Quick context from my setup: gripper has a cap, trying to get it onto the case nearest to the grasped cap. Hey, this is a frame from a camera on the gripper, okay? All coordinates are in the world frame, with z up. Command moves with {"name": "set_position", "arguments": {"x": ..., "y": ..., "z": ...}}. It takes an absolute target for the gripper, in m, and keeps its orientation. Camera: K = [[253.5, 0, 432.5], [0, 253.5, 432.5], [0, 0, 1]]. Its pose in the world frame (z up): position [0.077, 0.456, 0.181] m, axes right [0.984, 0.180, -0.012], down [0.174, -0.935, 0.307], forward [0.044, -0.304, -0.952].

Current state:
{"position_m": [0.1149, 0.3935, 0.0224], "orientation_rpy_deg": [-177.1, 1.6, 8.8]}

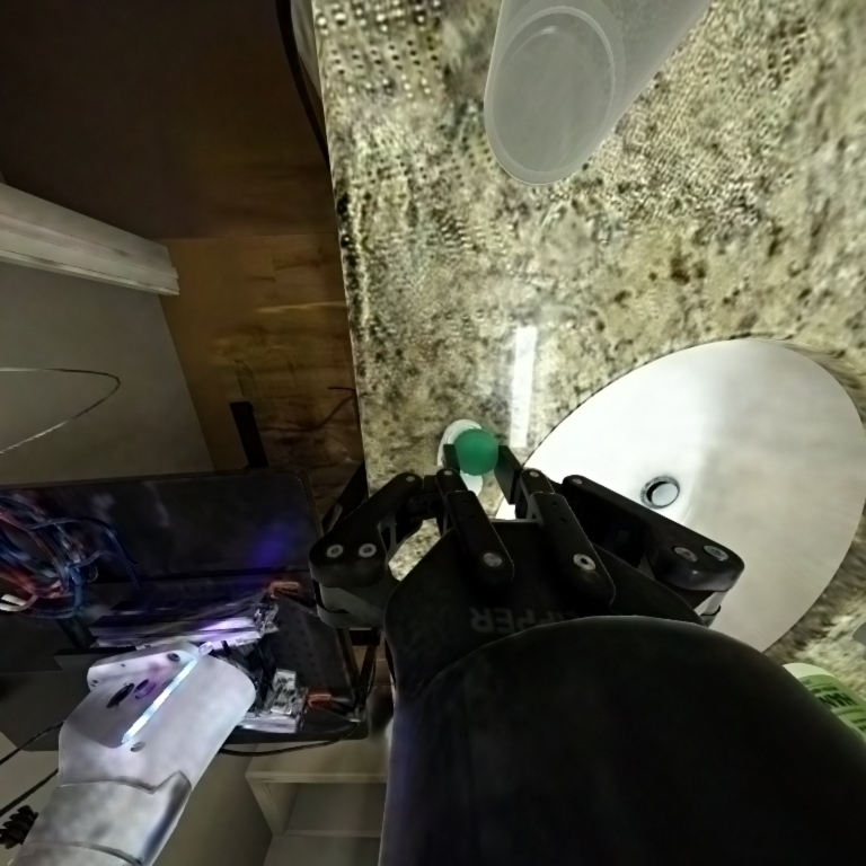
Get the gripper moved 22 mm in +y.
{"name": "set_position", "arguments": {"x": 0.1149, "y": 0.4155, "z": 0.0224}}
